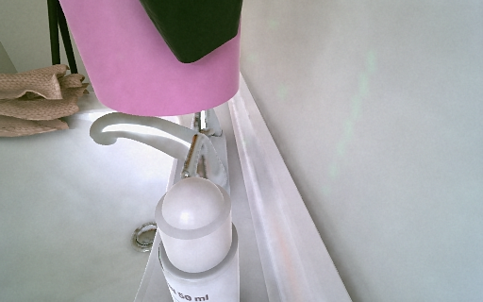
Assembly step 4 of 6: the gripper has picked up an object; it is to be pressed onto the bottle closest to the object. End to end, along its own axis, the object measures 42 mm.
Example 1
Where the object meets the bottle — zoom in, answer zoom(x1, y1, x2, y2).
zoom(80, 30, 280, 230)
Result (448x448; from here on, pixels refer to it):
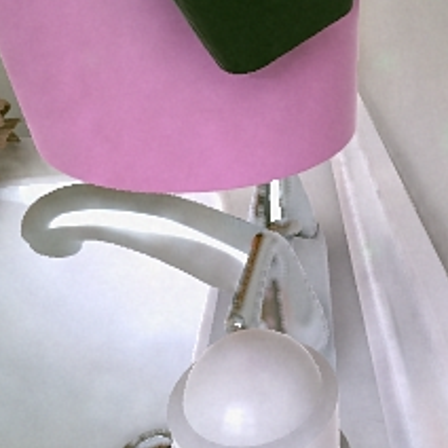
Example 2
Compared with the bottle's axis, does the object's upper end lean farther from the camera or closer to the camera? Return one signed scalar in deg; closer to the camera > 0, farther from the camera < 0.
4
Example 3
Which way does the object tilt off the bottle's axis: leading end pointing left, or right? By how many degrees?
0 deg
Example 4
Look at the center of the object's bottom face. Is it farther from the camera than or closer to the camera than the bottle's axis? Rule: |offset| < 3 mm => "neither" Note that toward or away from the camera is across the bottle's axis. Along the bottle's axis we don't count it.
neither
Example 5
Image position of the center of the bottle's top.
(247, 347)
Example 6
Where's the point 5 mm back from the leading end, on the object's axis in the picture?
(201, 80)
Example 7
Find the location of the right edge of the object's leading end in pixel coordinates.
(350, 111)
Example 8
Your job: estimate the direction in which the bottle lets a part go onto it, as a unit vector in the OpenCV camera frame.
[-0.01, 0.82, 0.57]
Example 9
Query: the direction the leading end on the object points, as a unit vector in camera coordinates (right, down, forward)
[-0.04, 0.78, 0.62]
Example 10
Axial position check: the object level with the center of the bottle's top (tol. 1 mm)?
No
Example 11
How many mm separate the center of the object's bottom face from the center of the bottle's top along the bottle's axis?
38.0 mm
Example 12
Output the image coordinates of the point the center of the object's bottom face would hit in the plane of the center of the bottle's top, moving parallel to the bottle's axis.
(245, 347)
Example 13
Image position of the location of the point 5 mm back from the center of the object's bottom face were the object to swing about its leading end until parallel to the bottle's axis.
(200, 79)
